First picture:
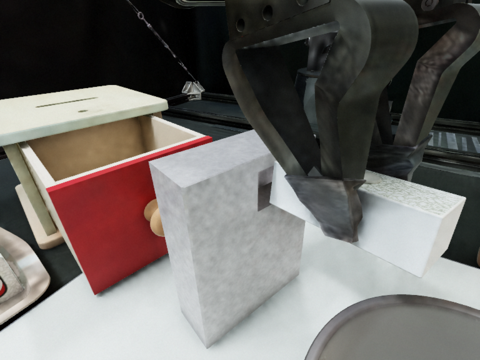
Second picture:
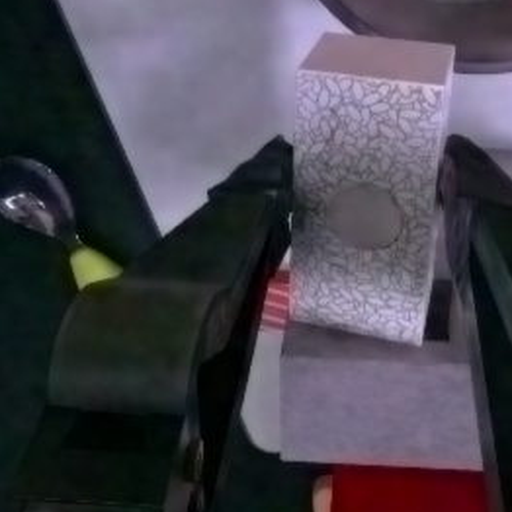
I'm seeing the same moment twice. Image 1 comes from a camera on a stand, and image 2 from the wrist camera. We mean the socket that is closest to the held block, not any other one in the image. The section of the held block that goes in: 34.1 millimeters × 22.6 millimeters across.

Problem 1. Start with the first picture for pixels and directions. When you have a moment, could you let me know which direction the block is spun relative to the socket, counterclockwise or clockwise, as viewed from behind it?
Clockwise
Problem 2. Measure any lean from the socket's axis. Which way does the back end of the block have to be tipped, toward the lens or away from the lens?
Away from the lens
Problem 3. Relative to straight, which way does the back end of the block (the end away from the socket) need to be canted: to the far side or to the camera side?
Far side
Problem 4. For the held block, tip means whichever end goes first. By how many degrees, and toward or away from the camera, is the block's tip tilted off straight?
2.8 degrees, away from the camera.
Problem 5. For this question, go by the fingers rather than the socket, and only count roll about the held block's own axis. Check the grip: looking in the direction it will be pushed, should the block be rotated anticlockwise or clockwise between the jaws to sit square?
It should be rotated anticlockwise between the jaws.
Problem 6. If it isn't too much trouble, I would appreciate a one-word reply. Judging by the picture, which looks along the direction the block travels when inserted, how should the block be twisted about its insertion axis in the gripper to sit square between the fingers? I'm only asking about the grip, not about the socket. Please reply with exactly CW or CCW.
CCW
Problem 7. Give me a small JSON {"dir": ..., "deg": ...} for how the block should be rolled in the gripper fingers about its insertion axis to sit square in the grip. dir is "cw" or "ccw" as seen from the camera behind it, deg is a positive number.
{"dir": "ccw", "deg": 11.1}
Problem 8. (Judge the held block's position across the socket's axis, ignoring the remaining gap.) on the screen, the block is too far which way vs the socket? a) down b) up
b
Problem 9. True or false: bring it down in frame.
True
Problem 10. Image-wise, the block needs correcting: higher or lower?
Lower
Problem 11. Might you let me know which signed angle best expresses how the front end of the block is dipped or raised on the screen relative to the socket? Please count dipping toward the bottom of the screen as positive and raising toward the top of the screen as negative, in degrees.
+4.0°
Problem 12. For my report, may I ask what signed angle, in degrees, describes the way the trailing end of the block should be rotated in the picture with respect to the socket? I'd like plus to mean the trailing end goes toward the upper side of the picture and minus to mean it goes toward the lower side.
-4.0°
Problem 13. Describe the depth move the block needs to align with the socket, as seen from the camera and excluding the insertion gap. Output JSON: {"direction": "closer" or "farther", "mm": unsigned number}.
{"direction": "closer", "mm": 6.2}
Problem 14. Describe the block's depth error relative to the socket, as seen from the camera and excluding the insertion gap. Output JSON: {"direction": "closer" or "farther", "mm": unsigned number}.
{"direction": "farther", "mm": 6.2}
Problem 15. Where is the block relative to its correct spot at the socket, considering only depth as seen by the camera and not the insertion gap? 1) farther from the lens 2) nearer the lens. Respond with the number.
1
